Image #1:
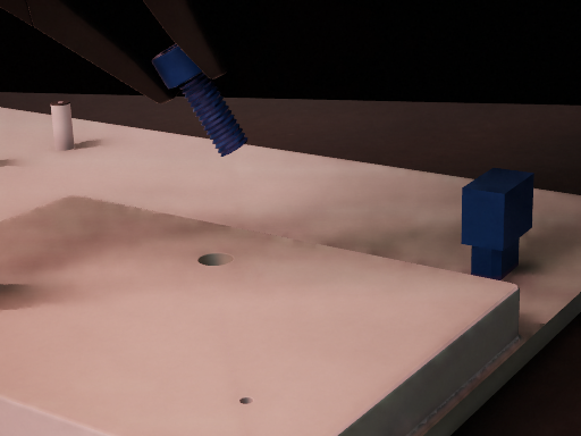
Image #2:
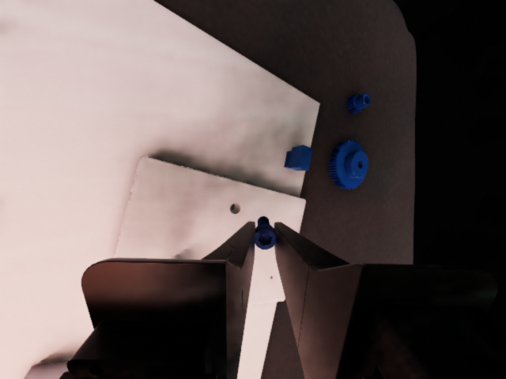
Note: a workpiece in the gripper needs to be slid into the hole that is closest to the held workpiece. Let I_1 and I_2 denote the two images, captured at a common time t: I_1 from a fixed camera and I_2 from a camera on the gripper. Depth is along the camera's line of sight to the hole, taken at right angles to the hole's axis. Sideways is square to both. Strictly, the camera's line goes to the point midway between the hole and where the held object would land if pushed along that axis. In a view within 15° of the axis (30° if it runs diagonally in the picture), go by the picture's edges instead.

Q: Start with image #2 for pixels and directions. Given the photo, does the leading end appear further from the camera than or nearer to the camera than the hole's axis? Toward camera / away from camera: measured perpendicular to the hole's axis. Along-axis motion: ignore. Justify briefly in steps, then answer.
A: Image #2: leading end at [263, 221], hole at [235, 208]
Image #1: leading end at [234, 148], hole at [215, 258]
Let g be the gap along the axis, d the offset away from image #2's camera, and s the offset downward in image #2
s ≈ 0.6 mm
In image #2 it looks 21.7 mm out along the axis: 0.39 g + 0.92 d = 21.7
In image #1 it looks 26.7 mm out along the axis: 0.93 g - 0.27 d - 0.23 s = 26.7
Solving: g = 31.8 mm, d = 10.1 mm
Answer: Further
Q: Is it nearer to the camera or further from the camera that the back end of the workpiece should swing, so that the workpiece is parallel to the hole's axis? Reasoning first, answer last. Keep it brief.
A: Leading end at [263, 221]
20 mm back along its center line: [264, 233]
If it were straight, that would be at [279, 228]
The difference has a component of 9.8 px nearer to the camera
At about 1.36 px/mm, that's 9.8 / 1.36 = 7.2 mm
Its back end leans asin(7.2 / 20) = 21° that way, so its leading end points further from the camera
Answer: Further
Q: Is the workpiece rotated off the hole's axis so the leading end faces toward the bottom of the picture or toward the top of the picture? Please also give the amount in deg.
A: Up, 18°
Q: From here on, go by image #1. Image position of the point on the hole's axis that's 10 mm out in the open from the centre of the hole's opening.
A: [213, 222]
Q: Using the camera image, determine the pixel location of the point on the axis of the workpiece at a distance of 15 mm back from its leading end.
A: [202, 95]
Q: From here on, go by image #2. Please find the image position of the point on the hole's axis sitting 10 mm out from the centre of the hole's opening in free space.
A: [239, 210]
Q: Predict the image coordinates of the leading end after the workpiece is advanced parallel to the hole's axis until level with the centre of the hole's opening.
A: [245, 213]
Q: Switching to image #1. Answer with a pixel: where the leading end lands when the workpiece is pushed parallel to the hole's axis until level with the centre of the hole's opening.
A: [240, 269]
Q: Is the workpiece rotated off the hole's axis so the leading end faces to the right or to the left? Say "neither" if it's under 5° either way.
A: Right
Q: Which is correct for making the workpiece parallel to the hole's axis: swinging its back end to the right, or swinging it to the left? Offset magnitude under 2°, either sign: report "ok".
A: Right
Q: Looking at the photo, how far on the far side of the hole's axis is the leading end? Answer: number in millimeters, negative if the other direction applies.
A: -8.3
